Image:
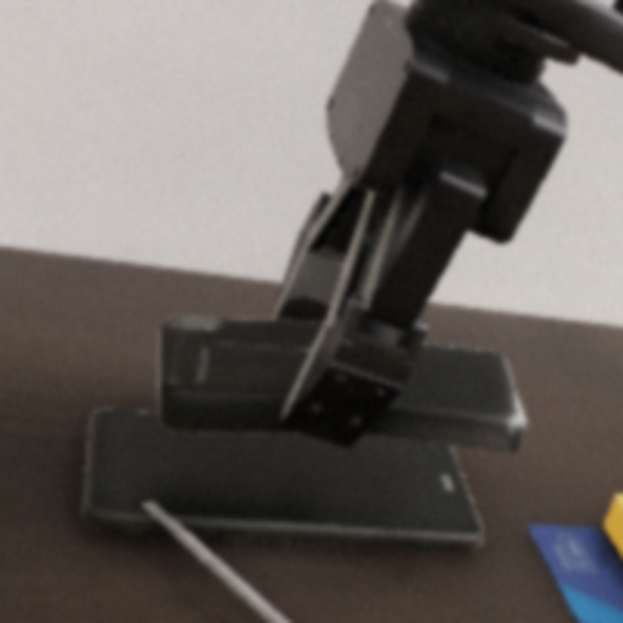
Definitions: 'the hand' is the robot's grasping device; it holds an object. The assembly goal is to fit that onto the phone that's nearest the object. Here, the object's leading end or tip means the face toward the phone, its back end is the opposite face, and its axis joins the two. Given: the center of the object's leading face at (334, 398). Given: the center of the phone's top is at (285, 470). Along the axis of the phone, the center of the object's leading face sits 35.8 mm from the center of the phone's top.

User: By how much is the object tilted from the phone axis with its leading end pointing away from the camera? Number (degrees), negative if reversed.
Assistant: 0
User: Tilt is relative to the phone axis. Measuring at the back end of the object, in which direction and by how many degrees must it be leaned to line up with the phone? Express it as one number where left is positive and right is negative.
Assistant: -5°
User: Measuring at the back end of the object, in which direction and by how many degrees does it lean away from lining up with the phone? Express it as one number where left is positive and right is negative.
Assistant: +5°
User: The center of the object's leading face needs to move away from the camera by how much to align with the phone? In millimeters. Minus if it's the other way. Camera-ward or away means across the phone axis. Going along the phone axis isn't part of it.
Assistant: 0.5
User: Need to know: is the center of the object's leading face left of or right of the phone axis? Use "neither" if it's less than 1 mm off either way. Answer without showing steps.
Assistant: right
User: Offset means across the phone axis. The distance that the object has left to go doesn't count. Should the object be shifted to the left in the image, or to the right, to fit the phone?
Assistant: It should be shifted to the left.
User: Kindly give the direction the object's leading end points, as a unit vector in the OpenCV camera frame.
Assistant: [-0.11, 0.83, 0.55]
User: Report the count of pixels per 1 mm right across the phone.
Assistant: 2.6
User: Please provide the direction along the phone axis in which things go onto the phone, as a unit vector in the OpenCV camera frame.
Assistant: [-0.19, 0.82, 0.54]
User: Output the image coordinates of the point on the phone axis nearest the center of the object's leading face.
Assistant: (300, 391)
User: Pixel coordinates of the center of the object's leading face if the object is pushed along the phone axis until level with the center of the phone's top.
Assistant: (317, 477)
